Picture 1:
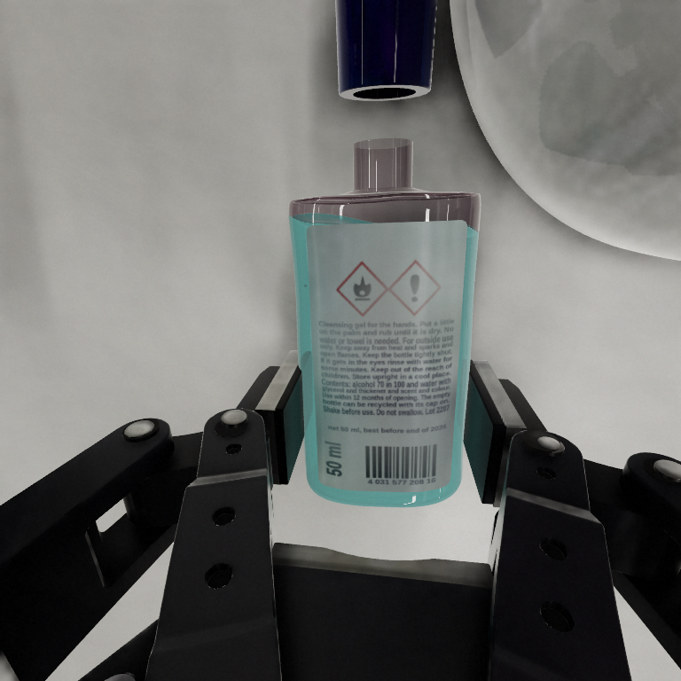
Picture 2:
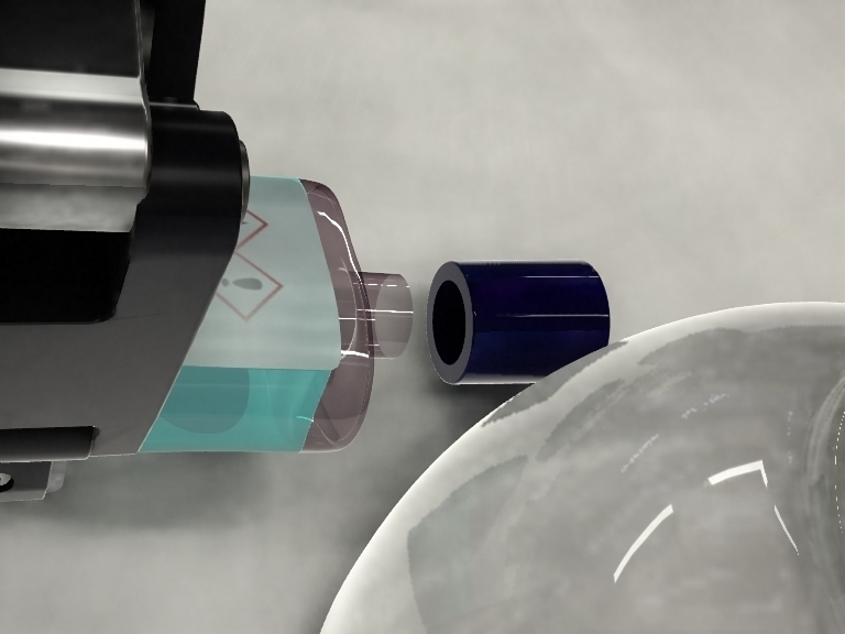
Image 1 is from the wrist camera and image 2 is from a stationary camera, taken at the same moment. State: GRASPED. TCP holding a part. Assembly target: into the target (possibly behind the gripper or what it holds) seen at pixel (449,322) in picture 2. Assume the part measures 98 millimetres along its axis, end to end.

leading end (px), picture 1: (382, 144)
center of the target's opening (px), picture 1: (384, 92)
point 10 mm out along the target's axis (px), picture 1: (384, 139)
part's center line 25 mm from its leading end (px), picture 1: (382, 246)
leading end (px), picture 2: (393, 316)
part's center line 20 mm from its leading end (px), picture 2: (286, 311)
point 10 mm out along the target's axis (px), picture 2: (397, 323)
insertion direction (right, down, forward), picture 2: [0.92, -0.02, 0.39]
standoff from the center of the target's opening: 11 mm
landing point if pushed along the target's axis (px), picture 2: (452, 315)
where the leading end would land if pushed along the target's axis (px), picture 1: (382, 91)
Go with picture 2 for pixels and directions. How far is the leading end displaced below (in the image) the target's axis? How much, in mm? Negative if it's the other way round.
-1
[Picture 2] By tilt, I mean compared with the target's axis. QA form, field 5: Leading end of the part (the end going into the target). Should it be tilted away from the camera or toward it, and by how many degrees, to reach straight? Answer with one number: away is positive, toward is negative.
-4°
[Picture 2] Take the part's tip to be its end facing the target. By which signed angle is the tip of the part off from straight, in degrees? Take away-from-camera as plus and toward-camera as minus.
+4°
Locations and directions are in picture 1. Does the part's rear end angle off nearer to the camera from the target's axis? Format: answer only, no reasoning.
yes
